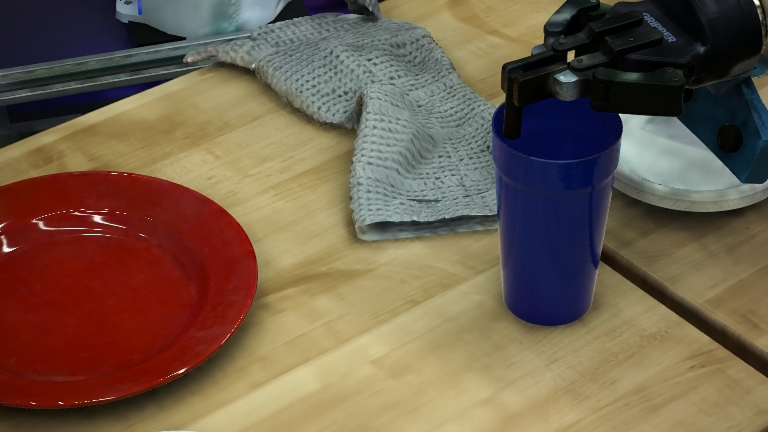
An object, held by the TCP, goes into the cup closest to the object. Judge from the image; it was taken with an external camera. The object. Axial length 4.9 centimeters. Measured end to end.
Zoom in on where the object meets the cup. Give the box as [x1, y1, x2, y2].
[300, 0, 680, 380]
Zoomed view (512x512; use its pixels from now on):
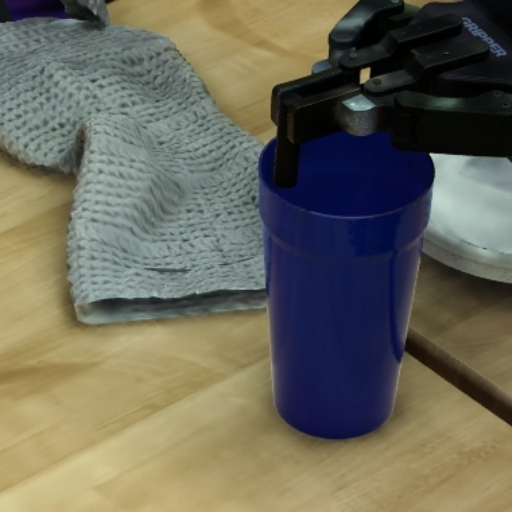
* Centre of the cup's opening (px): (346, 166)
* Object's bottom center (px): (285, 181)
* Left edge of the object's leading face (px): (273, 180)
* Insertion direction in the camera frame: [0.01, 0.80, 0.60]
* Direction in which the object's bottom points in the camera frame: [-0.02, 0.79, 0.61]
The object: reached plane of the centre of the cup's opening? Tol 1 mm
Yes
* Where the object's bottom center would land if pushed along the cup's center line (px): (285, 182)
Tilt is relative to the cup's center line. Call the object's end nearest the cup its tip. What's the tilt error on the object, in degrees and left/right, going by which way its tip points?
2° left
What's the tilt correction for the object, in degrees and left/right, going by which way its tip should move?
2° right
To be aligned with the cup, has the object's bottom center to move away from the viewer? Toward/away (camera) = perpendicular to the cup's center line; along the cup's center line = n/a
Yes
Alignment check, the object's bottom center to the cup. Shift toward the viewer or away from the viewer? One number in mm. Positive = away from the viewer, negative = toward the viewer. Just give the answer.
16
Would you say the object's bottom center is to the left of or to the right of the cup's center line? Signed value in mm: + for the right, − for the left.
-30
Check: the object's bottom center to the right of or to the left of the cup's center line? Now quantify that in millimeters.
Left, 30 mm
